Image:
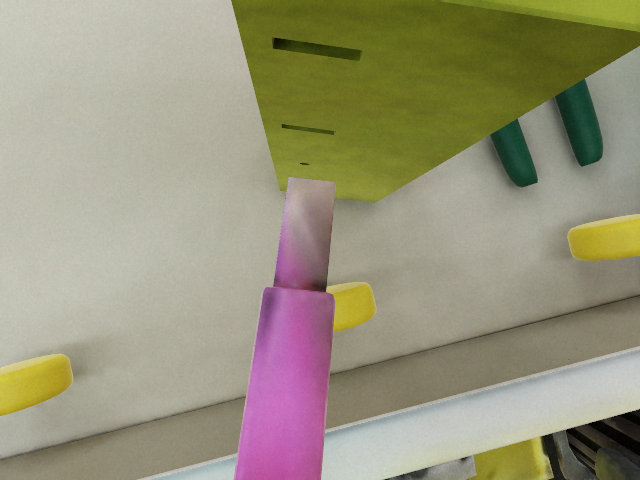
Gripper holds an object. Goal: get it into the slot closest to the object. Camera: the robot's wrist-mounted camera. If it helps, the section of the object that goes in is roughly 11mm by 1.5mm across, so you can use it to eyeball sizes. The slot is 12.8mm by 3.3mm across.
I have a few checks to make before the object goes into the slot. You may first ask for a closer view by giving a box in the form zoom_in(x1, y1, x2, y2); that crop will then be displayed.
zoom_in(180, 80, 450, 350)
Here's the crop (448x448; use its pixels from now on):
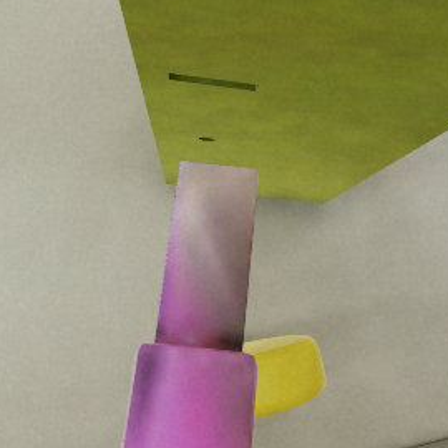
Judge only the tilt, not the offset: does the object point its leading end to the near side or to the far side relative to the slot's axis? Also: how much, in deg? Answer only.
Far side, 21 degrees
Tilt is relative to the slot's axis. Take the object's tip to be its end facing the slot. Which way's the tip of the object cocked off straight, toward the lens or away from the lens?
Away
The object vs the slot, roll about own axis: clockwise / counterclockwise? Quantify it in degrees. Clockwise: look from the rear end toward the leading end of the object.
Counterclockwise, 2 degrees
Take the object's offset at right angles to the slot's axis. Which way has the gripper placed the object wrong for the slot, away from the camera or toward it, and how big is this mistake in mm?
Toward the camera, 2.9 mm.
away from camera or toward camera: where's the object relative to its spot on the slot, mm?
toward camera, 2.9 mm
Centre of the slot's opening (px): (212, 82)
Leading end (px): (219, 167)
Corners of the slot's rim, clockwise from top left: (168, 72), (258, 84), (256, 91), (168, 79)
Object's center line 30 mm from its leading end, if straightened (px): (193, 382)
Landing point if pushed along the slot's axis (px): (229, 78)
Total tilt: 21 degrees
